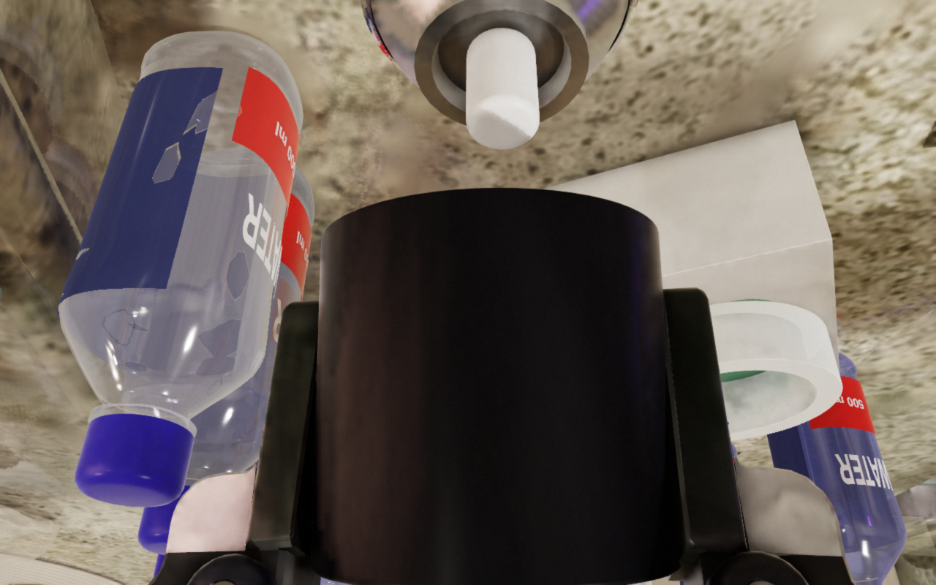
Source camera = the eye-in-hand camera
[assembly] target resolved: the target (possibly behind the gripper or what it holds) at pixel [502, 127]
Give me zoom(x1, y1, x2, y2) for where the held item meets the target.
zoom(250, 0, 770, 520)
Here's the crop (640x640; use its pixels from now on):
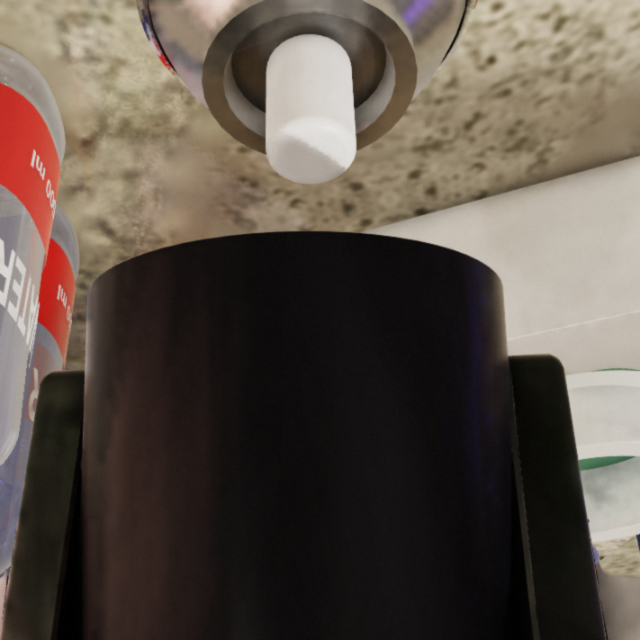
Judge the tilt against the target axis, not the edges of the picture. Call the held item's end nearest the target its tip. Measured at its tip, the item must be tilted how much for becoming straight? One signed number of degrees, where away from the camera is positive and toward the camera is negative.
+19°
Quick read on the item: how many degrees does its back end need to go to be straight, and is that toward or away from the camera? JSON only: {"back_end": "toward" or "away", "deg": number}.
{"back_end": "toward", "deg": 19}
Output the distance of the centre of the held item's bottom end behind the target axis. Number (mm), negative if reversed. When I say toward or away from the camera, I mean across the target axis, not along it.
6.2
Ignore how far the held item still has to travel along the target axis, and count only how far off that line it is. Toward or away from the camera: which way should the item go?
Toward the camera
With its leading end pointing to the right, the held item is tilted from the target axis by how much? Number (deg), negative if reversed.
0
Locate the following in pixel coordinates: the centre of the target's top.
[311, 157]
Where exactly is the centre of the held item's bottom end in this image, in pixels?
[294, 302]
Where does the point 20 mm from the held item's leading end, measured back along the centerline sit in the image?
[297, 460]
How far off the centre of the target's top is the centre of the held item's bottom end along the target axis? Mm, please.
19.1 mm
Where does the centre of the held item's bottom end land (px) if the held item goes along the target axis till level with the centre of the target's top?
[292, 189]
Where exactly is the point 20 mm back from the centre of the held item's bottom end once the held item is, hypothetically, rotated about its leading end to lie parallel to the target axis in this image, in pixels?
[296, 444]
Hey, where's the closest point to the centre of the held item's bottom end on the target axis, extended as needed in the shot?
[314, 272]
